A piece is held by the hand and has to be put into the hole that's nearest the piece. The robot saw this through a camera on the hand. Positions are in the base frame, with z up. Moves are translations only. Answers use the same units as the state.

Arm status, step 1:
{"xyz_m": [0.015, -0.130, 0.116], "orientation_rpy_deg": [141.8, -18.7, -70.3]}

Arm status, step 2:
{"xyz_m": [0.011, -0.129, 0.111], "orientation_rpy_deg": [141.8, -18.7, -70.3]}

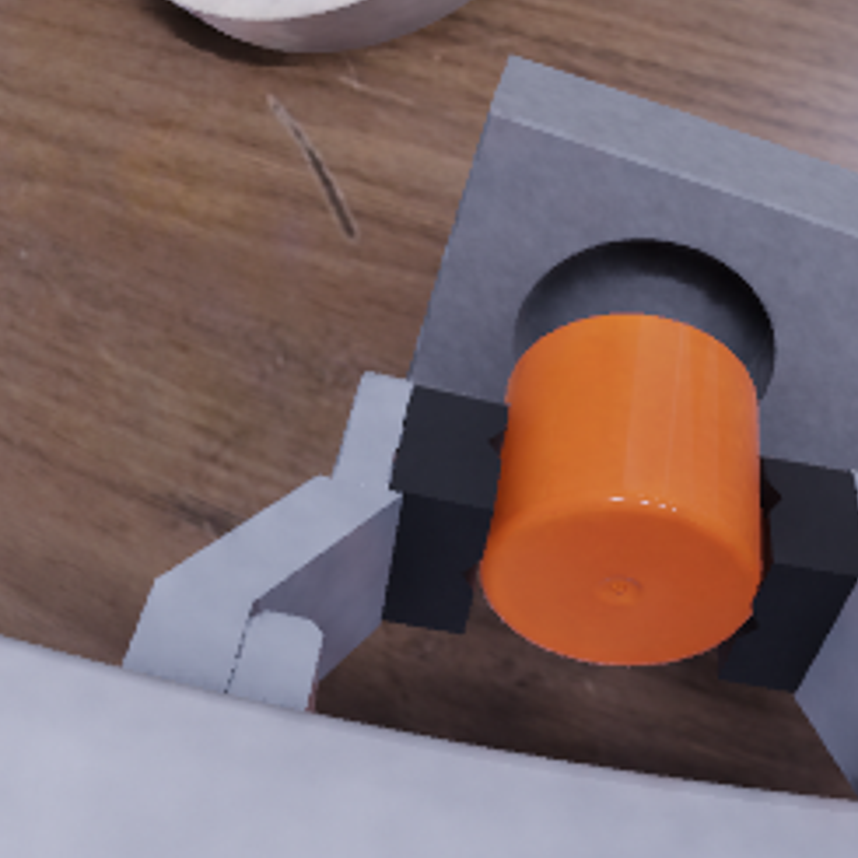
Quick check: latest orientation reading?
[141.8, -18.7, -70.3]

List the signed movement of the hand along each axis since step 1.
[-0.004, 0.001, -0.005]
